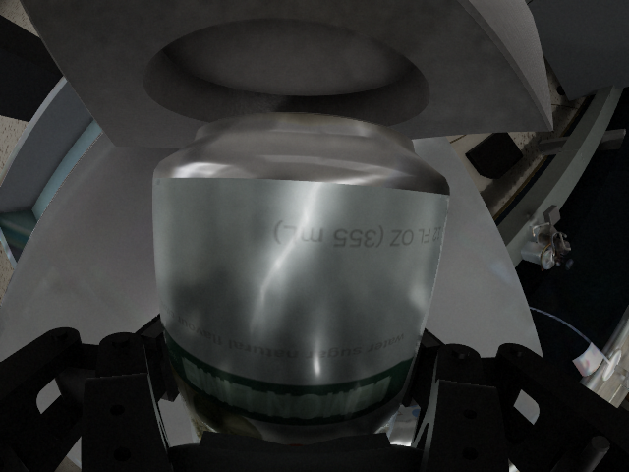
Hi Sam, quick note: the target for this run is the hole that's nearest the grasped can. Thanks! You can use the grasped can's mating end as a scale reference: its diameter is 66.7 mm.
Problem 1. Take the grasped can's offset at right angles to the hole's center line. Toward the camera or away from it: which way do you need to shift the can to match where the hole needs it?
Away
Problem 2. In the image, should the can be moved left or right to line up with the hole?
Left
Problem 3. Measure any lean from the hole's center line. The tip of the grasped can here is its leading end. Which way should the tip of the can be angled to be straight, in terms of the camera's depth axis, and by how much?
Away from the camera, 3.1°
